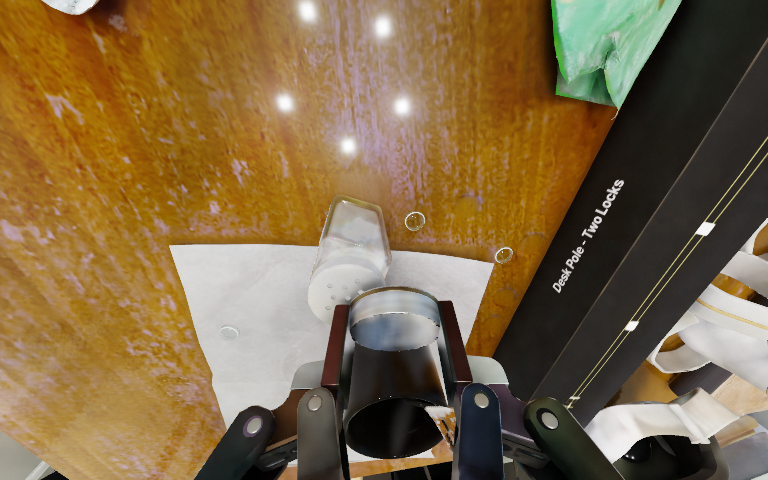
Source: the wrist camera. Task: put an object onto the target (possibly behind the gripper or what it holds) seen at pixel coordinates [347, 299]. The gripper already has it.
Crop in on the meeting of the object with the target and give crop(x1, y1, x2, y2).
crop(210, 150, 530, 470)
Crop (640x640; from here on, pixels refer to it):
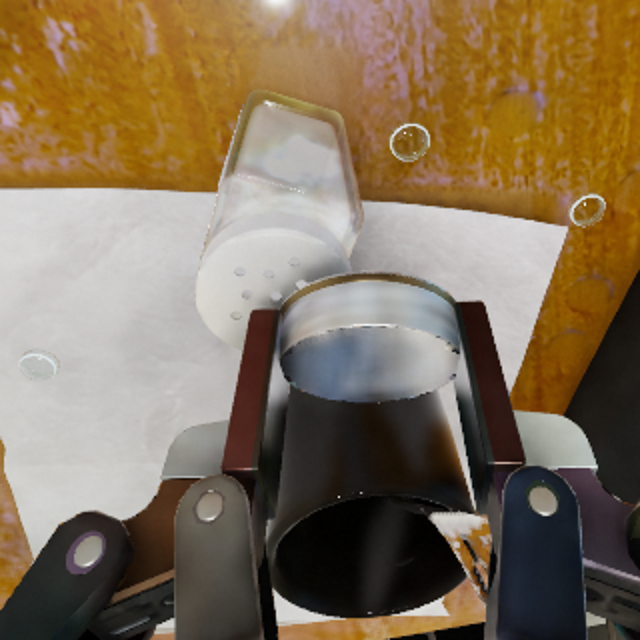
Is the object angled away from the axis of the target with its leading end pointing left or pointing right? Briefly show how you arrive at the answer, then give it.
Leading end at (368, 319)
10 mm back along its center line: (370, 358)
If it were straight, that would be at (373, 348)
The difference has a component of 3.2 px left
At about 4.36 px/mm, that's 3.2 / 4.36 = 0.7 mm
Its tail end leans asin(0.7 / 10) = 4° that way, so its leading end points right
Final answer: Right
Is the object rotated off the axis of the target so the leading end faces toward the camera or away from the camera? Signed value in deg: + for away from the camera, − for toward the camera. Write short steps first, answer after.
Leading end at (368, 319)
10 mm back along its center line: (370, 358)
If it were straight, that would be at (373, 348)
The difference has a component of 11.9 px away from the camera
At about 3.29 px/mm, that's 11.9 / 3.29 = 3.6 mm
Its tail end leans asin(3.6 / 10) = 21° that way, so its leading end points toward the camera
Final answer: -21
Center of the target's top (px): (275, 298)
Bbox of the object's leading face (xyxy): [278, 269, 459, 358]
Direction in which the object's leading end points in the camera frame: [-0.01, -0.74, 0.68]
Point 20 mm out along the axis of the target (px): (271, 356)
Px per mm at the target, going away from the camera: 3.2
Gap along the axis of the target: 8.8 mm
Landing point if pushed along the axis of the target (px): (364, 296)
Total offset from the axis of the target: 23.0 mm
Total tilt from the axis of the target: 22°
